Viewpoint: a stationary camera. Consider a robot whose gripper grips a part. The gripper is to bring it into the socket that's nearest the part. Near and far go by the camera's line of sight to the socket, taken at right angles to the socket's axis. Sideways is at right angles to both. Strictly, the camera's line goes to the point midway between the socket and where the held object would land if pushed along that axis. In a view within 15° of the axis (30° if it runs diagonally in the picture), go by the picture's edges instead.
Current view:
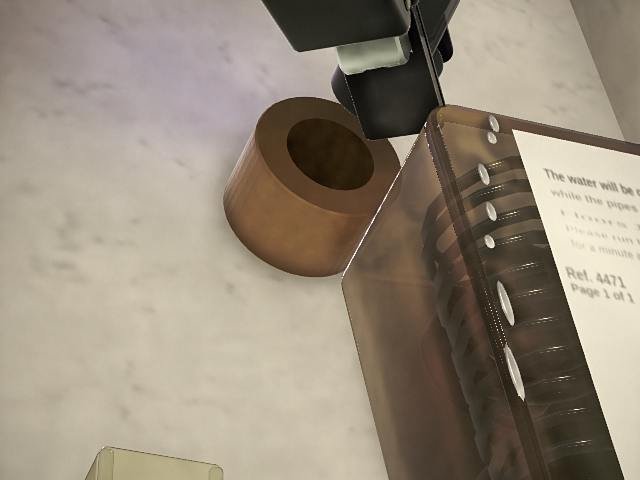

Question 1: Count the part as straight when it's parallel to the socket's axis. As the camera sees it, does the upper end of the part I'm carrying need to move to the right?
Yes
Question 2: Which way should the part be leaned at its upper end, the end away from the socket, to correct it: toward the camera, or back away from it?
Toward the camera
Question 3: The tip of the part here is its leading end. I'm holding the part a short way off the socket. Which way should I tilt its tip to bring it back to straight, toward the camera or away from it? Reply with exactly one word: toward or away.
away
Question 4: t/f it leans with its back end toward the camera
false
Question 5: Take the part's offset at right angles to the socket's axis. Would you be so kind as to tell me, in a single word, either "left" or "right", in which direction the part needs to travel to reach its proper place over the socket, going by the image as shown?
left
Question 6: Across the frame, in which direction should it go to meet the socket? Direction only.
left
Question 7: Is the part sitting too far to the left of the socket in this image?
No
